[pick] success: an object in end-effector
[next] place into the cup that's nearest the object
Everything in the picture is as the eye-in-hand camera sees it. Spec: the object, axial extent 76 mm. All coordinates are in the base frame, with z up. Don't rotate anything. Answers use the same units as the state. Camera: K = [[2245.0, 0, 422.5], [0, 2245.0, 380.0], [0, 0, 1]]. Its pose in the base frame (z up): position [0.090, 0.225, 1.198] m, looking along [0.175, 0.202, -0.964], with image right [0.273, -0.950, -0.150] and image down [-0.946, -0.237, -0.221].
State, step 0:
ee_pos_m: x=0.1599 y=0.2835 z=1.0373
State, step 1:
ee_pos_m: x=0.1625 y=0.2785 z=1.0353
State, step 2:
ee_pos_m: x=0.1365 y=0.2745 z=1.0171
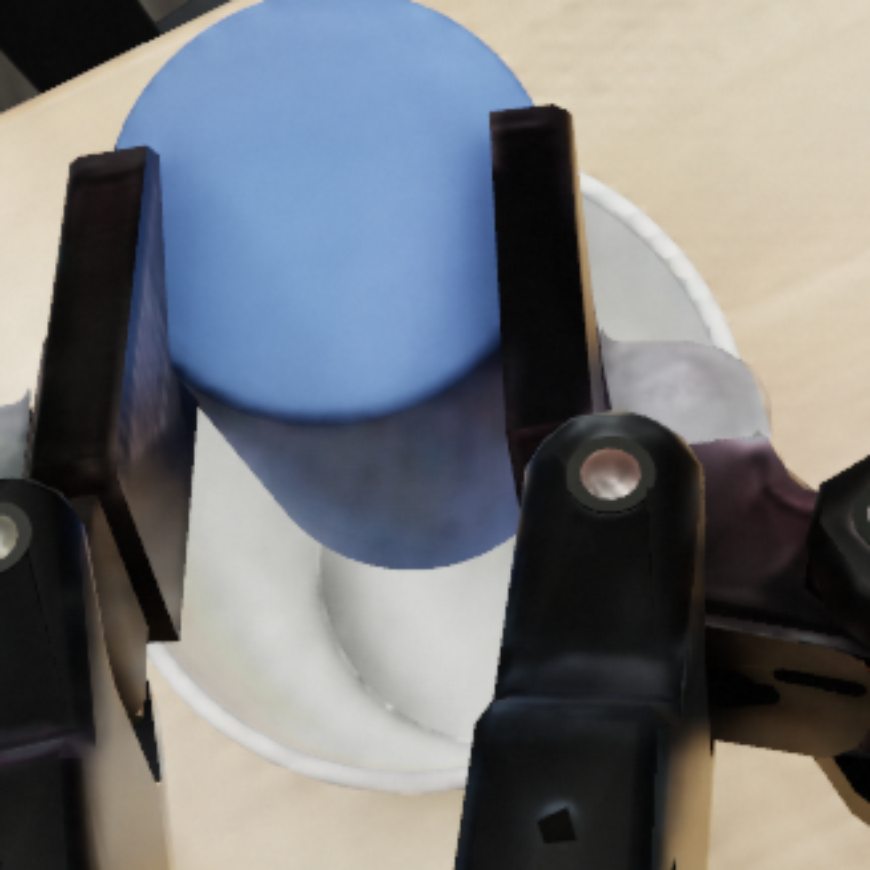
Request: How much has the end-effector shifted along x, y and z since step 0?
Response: x=-0.0234 y=-0.0090 z=-0.0202
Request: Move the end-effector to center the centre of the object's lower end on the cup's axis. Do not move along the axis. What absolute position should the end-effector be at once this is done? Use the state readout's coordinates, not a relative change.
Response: x=0.1323 y=0.2743 z=1.0171
